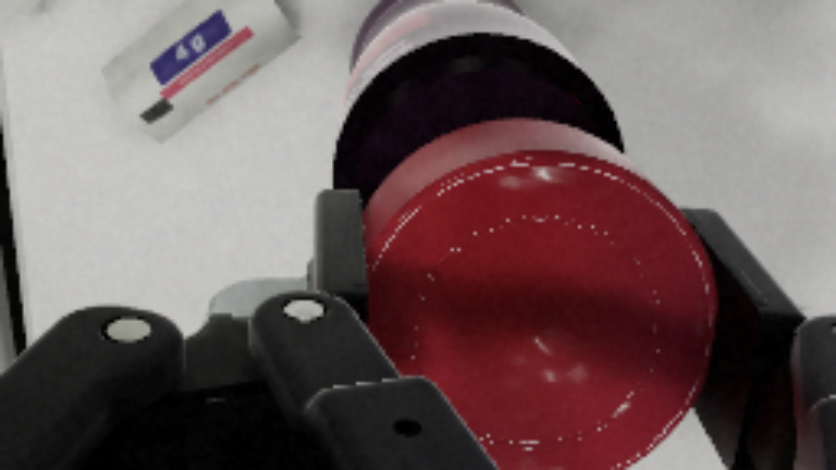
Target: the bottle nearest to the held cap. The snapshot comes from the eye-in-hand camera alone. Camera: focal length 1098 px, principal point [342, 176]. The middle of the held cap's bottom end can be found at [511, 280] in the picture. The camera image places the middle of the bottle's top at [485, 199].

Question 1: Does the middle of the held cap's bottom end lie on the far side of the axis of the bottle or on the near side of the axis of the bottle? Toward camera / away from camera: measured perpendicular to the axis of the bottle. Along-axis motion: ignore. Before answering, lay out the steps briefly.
Leading end at [511, 280], bottle at [485, 199]
Gap along the axis ≈ 14.1 mm
Pushed straight on, it lands at [501, 247]
Its miss has a component of 50.8 px to the far side
Scale that way ≈ 5.85 px/mm
Offset = 50.8 / 5.85 = 8.7 mm
Answer: Far side
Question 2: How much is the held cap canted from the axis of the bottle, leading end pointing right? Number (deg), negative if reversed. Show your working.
Leading end at [511, 280]
20 mm back along its center line: [534, 333]
If it were straight, that would be at [529, 338]
The difference has a component of 6.2 px right
At about 7.64 px/mm, that's 6.2 / 7.64 = 0.8 mm
Its tail end leans asin(0.8 / 20) = 2° that way, so its leading end points left
Answer: -2
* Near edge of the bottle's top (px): [446, 74]
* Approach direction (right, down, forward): [0.03, -0.29, 0.96]
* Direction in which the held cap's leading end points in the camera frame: [0.00, -0.25, 0.97]
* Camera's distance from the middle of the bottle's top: 17.7 cm
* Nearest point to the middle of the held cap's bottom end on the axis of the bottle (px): [494, 229]
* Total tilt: 3°
